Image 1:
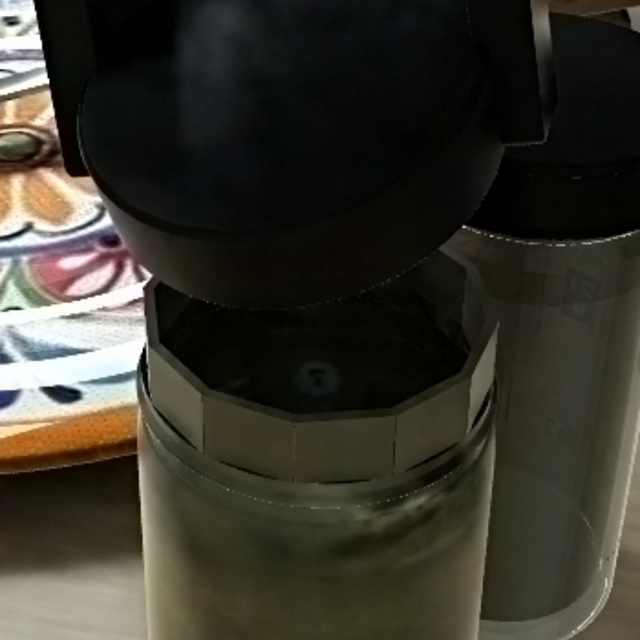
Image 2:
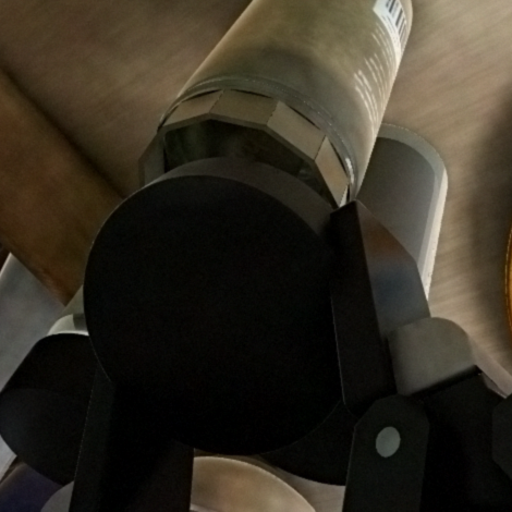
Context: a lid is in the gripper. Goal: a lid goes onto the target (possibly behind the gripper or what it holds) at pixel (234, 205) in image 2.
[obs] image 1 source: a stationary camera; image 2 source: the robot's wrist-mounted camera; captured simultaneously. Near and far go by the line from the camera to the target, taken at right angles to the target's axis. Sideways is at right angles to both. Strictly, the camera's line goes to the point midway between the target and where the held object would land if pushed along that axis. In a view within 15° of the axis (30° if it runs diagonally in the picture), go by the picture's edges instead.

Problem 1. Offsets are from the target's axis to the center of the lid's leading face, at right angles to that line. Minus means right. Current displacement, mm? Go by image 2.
-7.9 mm

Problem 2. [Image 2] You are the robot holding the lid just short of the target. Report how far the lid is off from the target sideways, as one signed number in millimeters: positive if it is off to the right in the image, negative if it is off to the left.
+7.9 mm

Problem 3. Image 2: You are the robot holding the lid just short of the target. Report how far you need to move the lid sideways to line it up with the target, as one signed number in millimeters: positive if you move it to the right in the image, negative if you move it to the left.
-7.9 mm

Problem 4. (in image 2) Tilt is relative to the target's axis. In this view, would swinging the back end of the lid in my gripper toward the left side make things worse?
Yes

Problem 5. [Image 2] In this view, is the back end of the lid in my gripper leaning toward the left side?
Yes

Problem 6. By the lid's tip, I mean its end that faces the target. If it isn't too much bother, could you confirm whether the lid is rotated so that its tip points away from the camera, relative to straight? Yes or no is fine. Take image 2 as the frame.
Yes

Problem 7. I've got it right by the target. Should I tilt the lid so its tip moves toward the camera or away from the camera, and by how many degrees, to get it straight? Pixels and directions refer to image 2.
Tip toward the camera, 19.1°

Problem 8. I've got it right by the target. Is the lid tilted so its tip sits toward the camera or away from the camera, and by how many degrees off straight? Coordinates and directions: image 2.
Tip away from the camera, 19.1°
